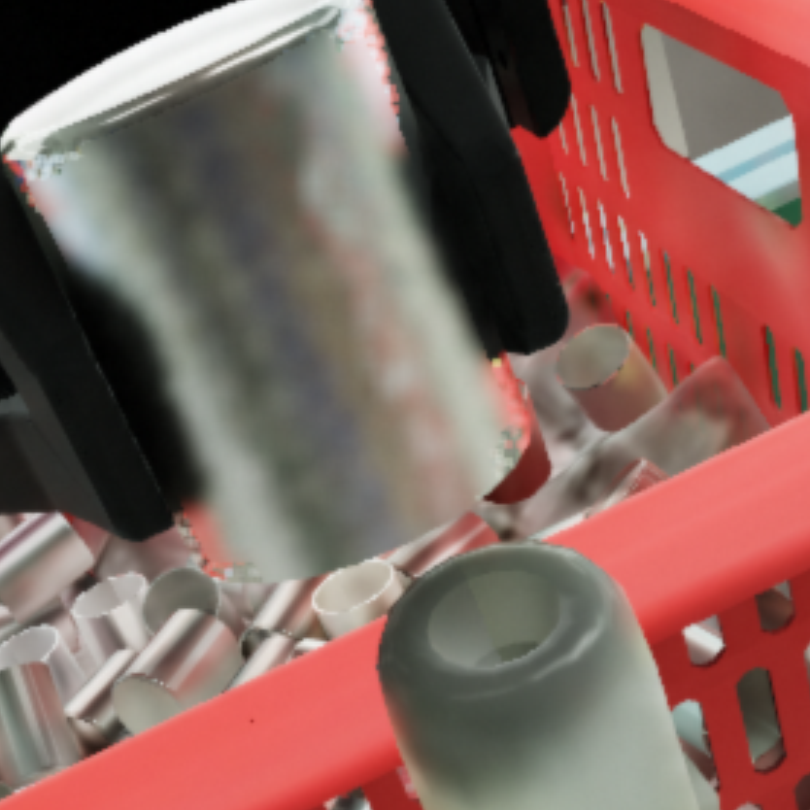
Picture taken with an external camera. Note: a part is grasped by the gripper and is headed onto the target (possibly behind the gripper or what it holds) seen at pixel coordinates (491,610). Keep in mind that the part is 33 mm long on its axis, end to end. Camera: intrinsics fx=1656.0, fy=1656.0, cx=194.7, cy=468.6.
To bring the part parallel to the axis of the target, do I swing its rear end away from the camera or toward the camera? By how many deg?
Toward, 12 degrees

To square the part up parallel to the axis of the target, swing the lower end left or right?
Left

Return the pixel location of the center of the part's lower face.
x=356, y=481

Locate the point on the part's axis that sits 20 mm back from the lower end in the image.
x=246, y=225

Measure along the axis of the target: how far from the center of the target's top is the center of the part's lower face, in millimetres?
15.5 mm

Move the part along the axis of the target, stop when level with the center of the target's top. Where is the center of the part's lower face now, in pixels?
x=420, y=639
